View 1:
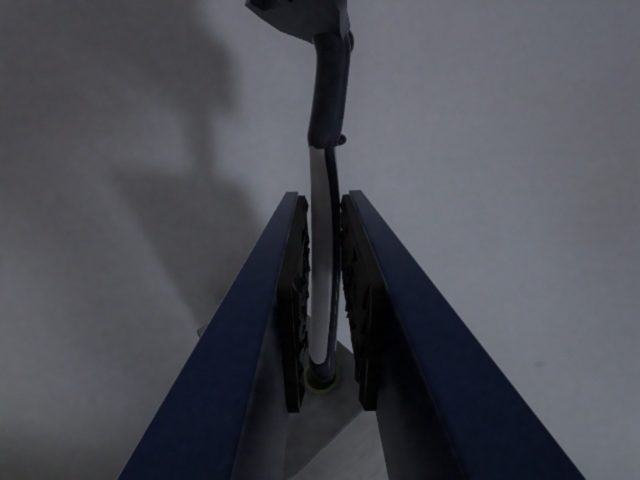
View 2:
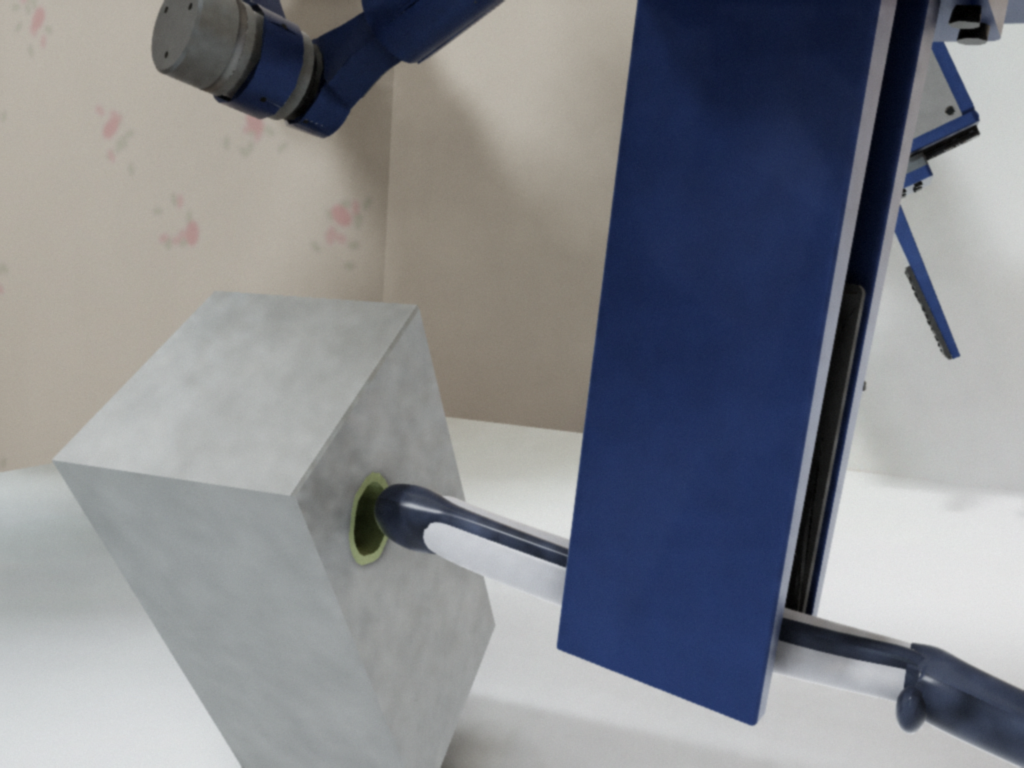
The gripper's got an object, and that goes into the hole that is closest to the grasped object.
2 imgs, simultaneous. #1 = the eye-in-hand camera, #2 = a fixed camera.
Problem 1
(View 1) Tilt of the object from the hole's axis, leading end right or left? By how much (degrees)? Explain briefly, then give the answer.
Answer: Leading end at [322, 373]
50 mm back along its center line: [323, 252]
If it were straight, that would be at [279, 262]
The difference has a component of 44.6 px right
At about 3.41 px/mm, that's 44.6 / 3.41 = 13.1 mm
Its tail end leans asin(13.1 / 50) = 15° that way, so its leading end points left
Final answer: left, 15 degrees

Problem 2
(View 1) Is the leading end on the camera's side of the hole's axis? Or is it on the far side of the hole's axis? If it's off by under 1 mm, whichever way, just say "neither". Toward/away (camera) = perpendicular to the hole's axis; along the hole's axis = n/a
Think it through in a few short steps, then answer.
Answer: View 1: leading end at [322, 373], hole at [321, 374]
View 2: leading end at [388, 509], hole at [371, 519]
Let g be the gap along the axis, d the offset away from view 1's camera, and s the offset to the right in view 1
s ≈ 0.7 mm
In view 1 it looks 0.1 mm out along the axis: 0.63 g + 0.77 d = 0.1
In view 2 it looks 2.3 mm out along the axis: 0.9 g + 0.24 d - 0.37 s = 2.3
Solving: g = 3.6 mm, d = -2.8 mm
Final answer: camera's side
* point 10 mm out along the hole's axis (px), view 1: [314, 357]
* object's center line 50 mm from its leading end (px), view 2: [668, 600]
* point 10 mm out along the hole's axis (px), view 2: [426, 527]
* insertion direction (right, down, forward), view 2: [-0.94, -0.09, 0.32]
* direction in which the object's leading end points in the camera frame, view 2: [-0.82, -0.17, 0.54]
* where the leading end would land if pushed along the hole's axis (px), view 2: [368, 506]
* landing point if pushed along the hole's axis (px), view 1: [325, 379]
